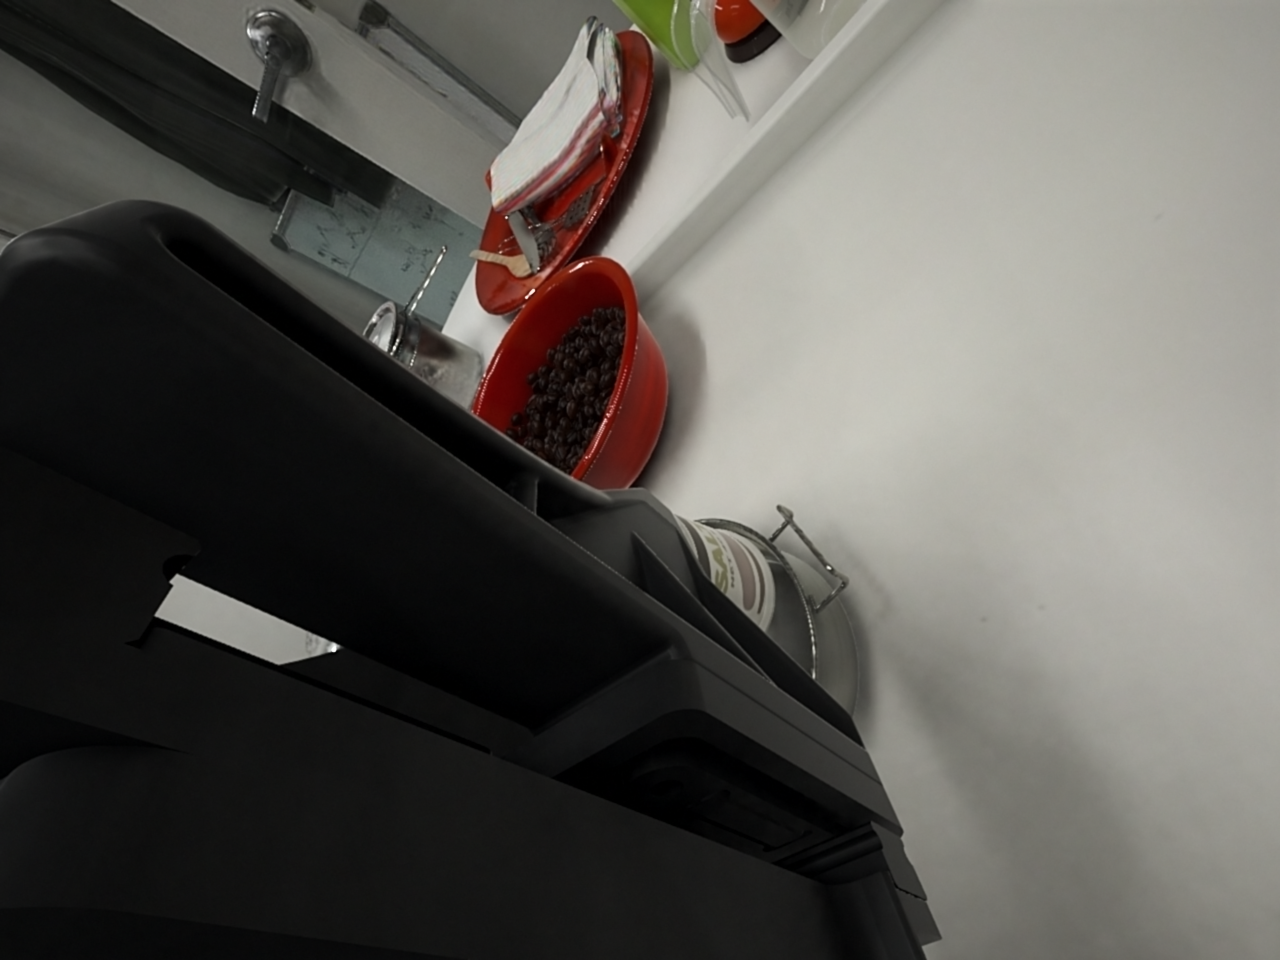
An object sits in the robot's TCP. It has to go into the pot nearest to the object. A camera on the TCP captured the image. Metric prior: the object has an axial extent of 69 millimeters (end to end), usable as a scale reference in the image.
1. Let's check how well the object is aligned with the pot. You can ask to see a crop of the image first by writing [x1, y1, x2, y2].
[340, 290, 990, 940]
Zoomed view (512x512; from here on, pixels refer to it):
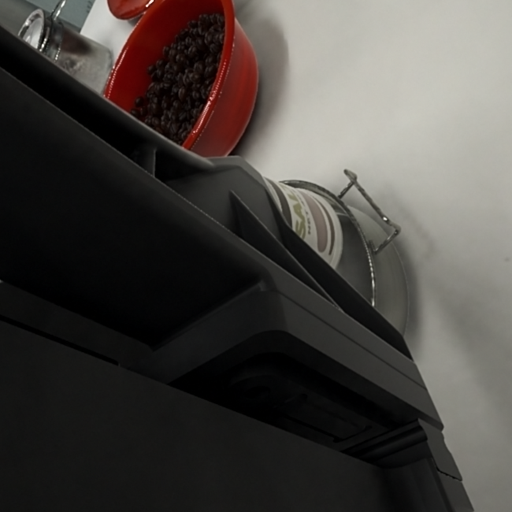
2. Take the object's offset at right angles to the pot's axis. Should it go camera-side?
No.
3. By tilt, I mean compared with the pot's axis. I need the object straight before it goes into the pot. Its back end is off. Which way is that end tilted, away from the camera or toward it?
Toward the camera.
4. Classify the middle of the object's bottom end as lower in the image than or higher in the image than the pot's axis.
Higher
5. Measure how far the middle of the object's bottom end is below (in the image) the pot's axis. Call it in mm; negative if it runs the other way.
-20.6
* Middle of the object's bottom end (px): (292, 241)
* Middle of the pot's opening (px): (275, 287)
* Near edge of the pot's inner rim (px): (370, 310)
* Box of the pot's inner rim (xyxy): [207, 183, 370, 411]
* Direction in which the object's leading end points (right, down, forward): [0.55, 0.29, 0.79]
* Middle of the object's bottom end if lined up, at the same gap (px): (263, 285)
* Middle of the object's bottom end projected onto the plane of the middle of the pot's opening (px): (303, 243)
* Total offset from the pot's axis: 24.0 mm
